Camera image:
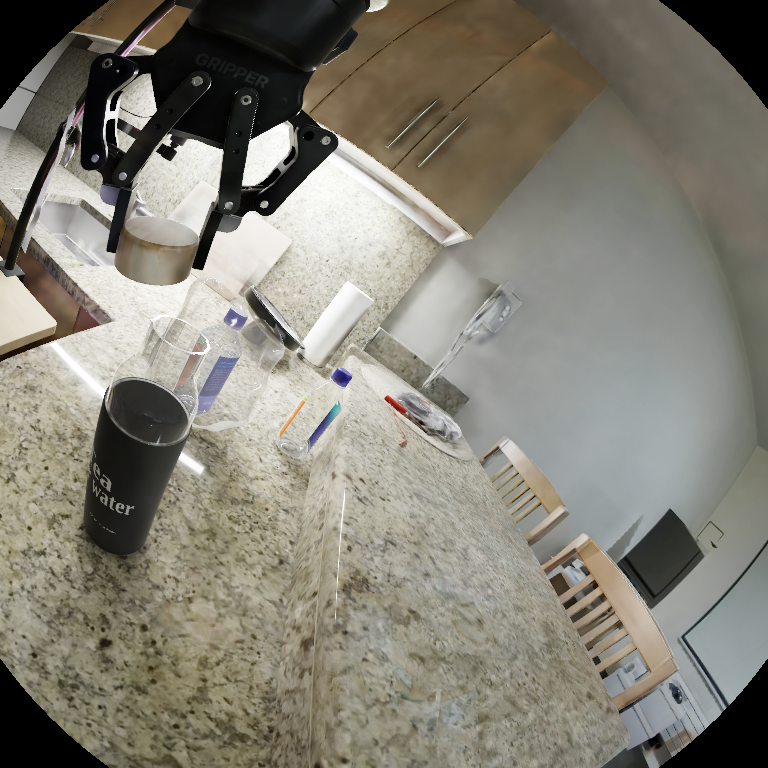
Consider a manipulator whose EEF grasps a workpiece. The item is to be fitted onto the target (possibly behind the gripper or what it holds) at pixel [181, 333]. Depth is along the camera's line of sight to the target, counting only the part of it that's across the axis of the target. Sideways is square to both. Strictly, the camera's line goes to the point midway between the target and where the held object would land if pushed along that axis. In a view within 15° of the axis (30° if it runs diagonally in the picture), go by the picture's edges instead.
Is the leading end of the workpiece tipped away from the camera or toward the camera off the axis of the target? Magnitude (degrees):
Away, 10°
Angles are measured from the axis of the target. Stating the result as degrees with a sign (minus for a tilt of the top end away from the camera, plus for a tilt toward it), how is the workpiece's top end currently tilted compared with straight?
+10°
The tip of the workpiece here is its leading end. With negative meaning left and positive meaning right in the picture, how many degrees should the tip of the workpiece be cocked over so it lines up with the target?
-12°
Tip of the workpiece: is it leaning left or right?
Right.
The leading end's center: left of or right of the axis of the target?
Left
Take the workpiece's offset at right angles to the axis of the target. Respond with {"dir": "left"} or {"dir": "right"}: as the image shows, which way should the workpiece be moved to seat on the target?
{"dir": "right"}
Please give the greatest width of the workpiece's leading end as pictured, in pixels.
76 px
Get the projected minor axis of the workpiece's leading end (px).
36 px
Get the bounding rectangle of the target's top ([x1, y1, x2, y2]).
[152, 314, 209, 354]
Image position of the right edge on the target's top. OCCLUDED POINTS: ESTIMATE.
[210, 347]
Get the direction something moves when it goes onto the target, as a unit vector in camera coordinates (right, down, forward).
[-0.62, 0.76, 0.21]
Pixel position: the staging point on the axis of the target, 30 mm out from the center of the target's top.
[202, 293]
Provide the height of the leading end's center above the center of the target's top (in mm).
29.2 mm
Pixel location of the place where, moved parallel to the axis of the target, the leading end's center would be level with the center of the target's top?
[133, 307]
